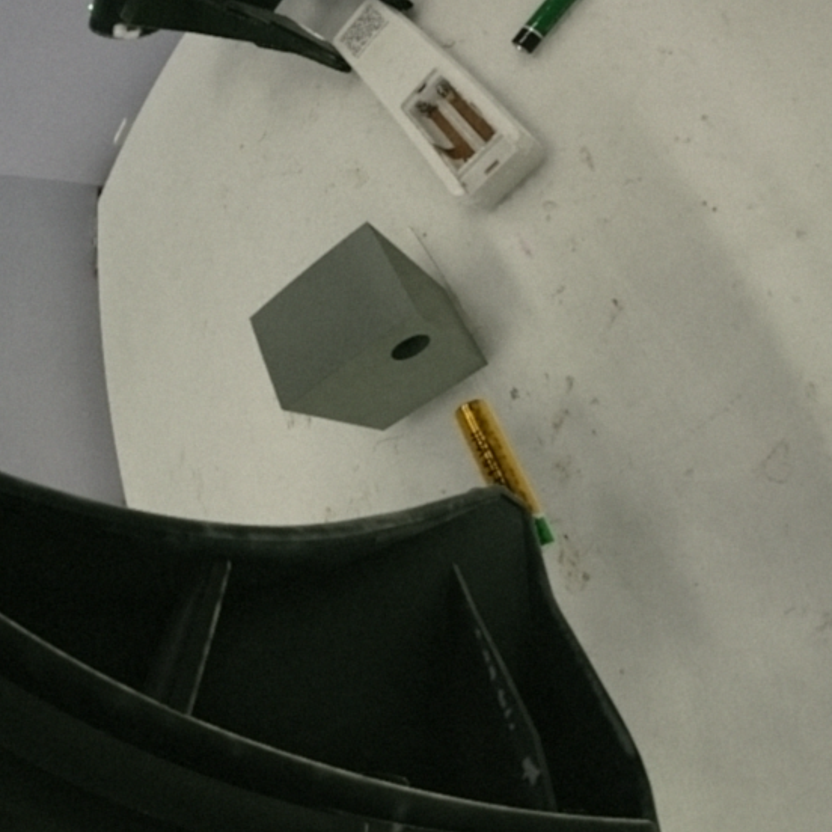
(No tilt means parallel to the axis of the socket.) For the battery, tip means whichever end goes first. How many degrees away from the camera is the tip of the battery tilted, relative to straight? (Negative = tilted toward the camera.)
9°

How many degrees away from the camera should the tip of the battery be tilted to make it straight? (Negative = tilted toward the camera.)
-9°

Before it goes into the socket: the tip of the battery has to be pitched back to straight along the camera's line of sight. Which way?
Toward the lens

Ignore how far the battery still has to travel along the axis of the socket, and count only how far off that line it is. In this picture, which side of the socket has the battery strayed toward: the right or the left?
It has strayed toward the right.

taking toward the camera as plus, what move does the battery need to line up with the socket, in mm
-5.5 mm

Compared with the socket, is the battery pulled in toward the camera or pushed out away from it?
Pulled in

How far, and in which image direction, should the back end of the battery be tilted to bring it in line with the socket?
2° to the right

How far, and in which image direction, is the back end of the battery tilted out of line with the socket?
2° to the left
